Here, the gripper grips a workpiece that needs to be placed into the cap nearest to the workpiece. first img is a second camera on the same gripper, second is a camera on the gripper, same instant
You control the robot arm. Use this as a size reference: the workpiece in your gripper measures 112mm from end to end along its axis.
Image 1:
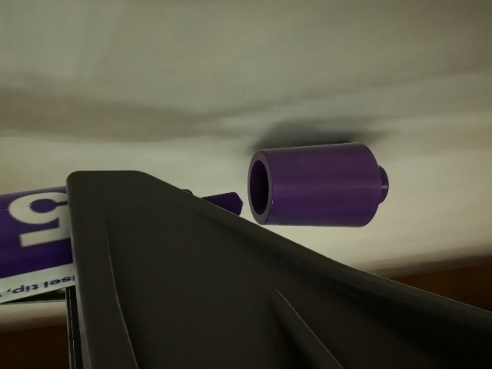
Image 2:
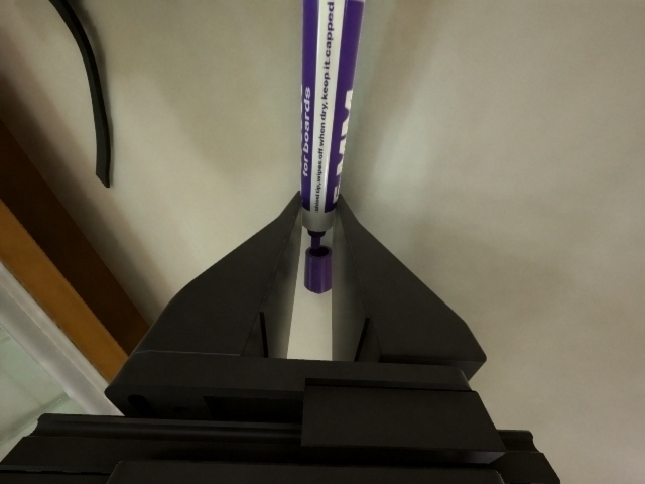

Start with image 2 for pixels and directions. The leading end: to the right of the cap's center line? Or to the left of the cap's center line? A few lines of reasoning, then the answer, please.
Leading end at (315, 248), cap at (319, 251)
Gap along the axis ≈ 3.4 mm
Pushed straight in, it lands at (315, 253)
Its miss has a component of 3.7 px to the left
Scale that way ≈ 1.78 px/mm
Offset = 3.7 / 1.78 = 2.1 mm
Answer: Left
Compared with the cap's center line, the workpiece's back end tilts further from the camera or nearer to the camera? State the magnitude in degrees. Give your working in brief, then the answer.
If it were straight, the workpiece would be seen about 59° from end-on
It's seen about 44° from end-on
Its back end leans 59 - 44 = 15° nearer to the camera, so its leading end points further from the camera
Answer: Nearer, 15 deg
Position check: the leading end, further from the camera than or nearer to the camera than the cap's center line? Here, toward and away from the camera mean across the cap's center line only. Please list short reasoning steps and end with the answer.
Image 2: leading end at (315, 248), cap at (319, 251)
Image 1: leading end at (243, 202), cap at (258, 187)
Let g be the gap along the axis, d the offset away from image 2's camera, and s the offset to the right in image 2
s ≈ -2.1 mm
In image 2 it looks 1.7 mm out along the axis: 0.85 g + 0.53 d + 0.01 s = 1.7
In image 1 it looks 3.0 mm across the axis (down is positive): -0.67 d - 0.75 s = 3.0
Solving: g = 3.4 mm, d = -2.1 mm
Answer: Nearer
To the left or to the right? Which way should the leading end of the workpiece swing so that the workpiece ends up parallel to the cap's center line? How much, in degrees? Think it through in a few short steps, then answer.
Leading end at (315, 248)
50 mm back along its center line: (321, 160)
If it were straight, that would be at (314, 151)
The difference has a component of 6.9 px to the right
At about 2.38 px/mm, that's 6.9 / 2.38 = 2.9 mm
Its back end leans asin(2.9 / 50) = 3° that way, so its leading end points to the left
Answer: Right, 3 deg
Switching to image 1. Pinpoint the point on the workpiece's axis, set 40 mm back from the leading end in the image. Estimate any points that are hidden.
(29, 242)
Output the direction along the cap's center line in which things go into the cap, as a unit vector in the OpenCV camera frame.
[0.95, -0.02, 0.32]
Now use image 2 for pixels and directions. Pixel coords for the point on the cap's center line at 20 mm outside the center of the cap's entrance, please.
(319, 219)
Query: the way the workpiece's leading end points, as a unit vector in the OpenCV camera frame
[-0.07, 0.72, 0.69]
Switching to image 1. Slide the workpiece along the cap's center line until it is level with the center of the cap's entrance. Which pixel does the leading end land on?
(259, 202)
